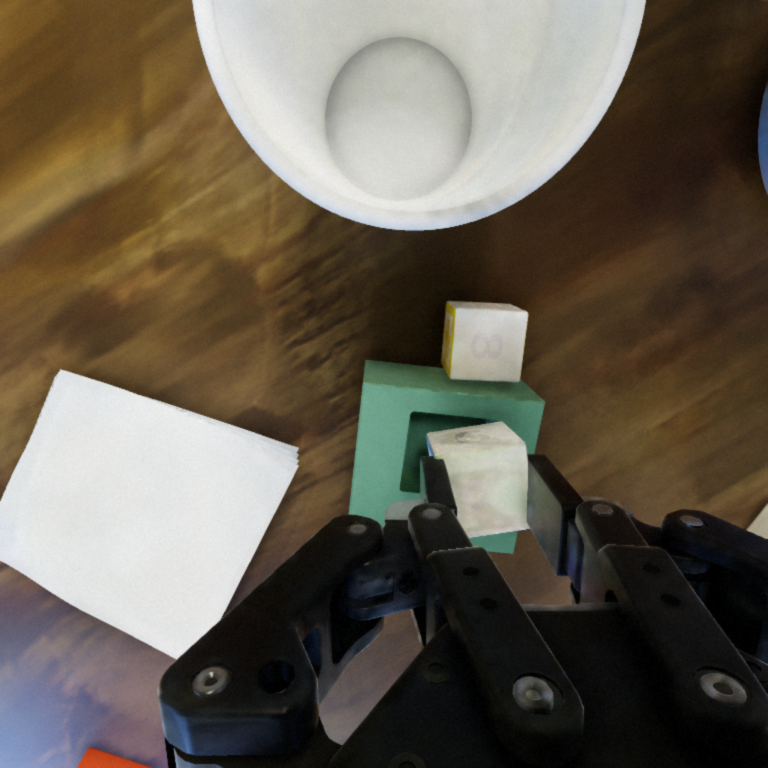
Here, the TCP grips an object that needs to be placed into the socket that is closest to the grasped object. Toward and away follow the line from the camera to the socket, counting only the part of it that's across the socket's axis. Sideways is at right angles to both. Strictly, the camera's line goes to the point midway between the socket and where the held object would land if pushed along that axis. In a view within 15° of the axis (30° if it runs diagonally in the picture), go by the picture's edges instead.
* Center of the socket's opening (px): (447, 456)
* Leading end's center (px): (469, 463)
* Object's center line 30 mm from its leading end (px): (484, 492)
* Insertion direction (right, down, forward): [-0.01, -0.27, 0.96]
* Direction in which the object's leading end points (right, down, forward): [0.00, -0.15, 0.99]
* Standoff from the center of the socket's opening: 9.4 mm
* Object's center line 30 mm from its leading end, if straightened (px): (485, 502)
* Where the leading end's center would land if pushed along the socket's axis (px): (465, 453)

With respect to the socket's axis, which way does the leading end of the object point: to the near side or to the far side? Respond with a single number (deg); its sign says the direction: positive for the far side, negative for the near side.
7

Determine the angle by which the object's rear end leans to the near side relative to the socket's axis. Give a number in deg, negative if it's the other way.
7

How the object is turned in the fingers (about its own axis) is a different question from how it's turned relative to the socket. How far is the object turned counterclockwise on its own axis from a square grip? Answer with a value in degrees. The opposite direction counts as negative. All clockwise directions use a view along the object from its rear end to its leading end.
8

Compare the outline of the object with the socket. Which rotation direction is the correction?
Clockwise
